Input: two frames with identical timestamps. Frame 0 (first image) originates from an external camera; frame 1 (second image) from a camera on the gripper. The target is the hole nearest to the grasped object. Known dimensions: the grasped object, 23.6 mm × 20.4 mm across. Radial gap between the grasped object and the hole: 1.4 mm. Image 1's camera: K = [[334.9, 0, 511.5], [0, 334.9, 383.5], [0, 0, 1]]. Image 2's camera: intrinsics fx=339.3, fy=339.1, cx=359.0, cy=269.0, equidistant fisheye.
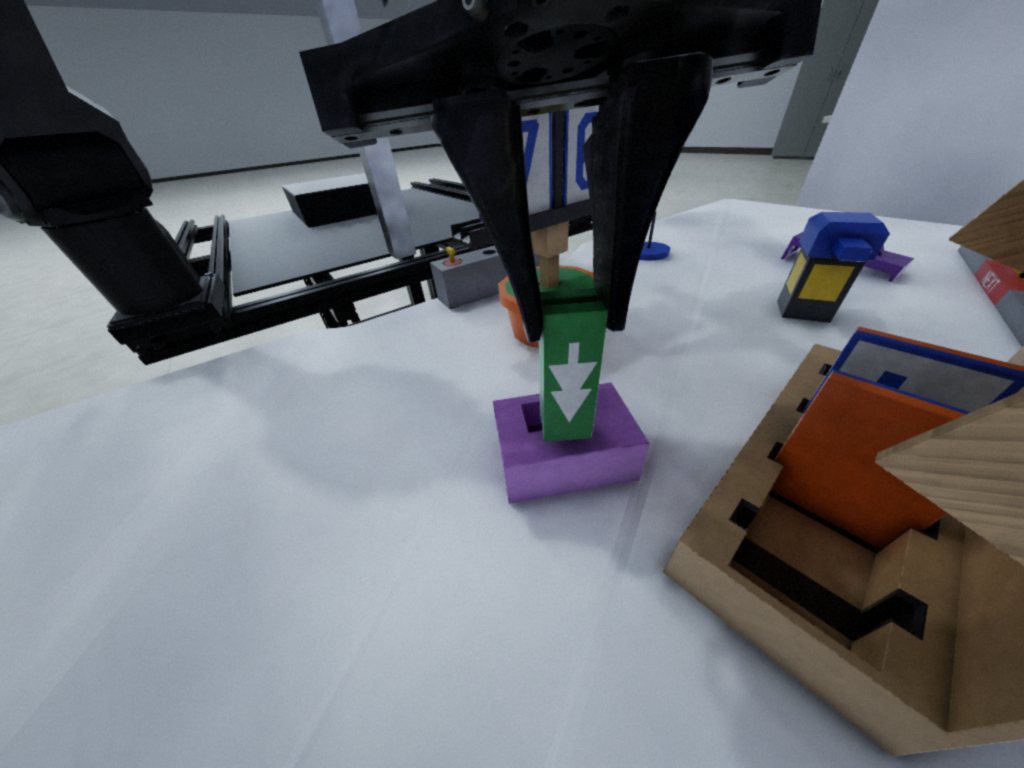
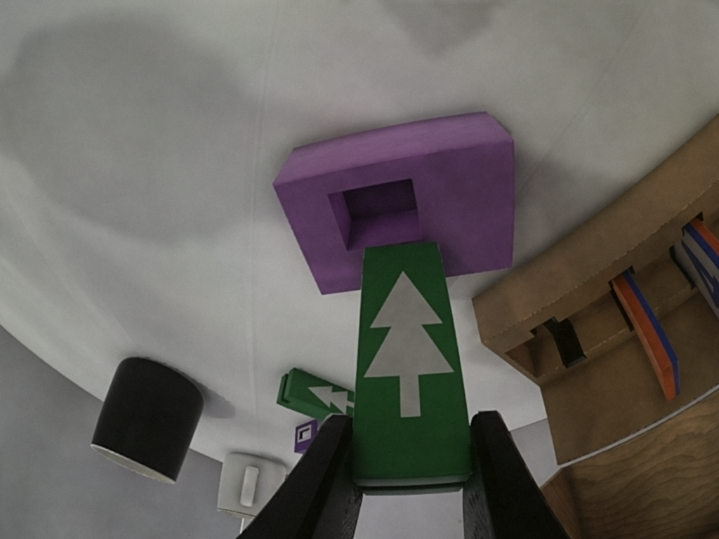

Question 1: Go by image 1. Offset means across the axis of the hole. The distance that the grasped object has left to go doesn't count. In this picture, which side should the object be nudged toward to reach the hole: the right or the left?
It should be nudged toward the left.
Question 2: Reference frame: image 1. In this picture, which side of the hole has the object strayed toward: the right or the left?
It has strayed toward the right.
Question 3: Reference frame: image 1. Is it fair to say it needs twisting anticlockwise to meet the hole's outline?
Yes
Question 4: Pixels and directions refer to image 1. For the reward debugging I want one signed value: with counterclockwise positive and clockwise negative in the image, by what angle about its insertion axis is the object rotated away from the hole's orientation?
-6°
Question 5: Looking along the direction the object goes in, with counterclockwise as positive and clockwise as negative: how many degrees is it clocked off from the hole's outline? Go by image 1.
-6°
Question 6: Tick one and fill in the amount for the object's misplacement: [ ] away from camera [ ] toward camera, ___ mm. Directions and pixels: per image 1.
Toward camera, 15.1 mm
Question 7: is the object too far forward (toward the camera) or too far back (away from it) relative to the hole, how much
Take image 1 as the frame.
too far forward, 15.1 mm
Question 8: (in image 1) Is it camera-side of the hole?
Yes.
